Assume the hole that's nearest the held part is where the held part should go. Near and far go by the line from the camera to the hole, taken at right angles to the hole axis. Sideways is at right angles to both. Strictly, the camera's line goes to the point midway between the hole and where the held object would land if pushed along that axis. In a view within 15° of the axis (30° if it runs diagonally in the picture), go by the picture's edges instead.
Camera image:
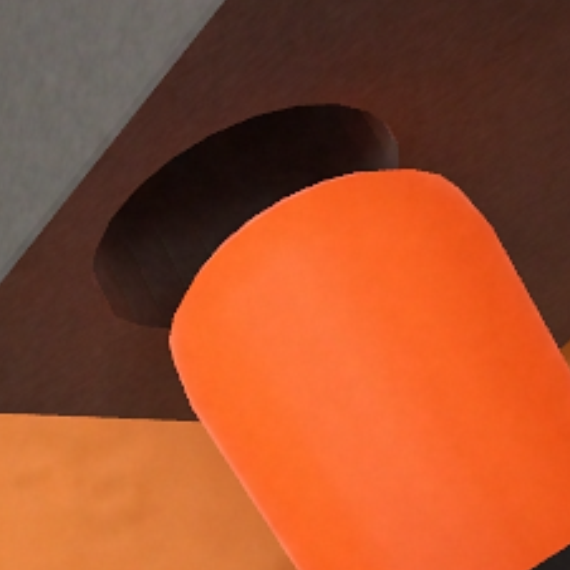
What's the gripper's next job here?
Move the held part 3.3 mm to the left and 0.7 mm away from the viewer. Then guide it straight in.
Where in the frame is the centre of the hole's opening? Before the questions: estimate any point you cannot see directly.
(247, 223)
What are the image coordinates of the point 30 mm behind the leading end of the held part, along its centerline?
(457, 514)
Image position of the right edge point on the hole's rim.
(396, 140)
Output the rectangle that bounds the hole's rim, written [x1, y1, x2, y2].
[91, 103, 398, 328]
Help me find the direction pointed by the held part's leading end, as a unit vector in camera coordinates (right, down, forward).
[-0.38, -0.77, 0.52]
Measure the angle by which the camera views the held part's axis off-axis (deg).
60°
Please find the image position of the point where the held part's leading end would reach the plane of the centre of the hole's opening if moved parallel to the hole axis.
(274, 204)
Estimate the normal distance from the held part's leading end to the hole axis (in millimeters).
3.4 mm
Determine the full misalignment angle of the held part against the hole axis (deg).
1°
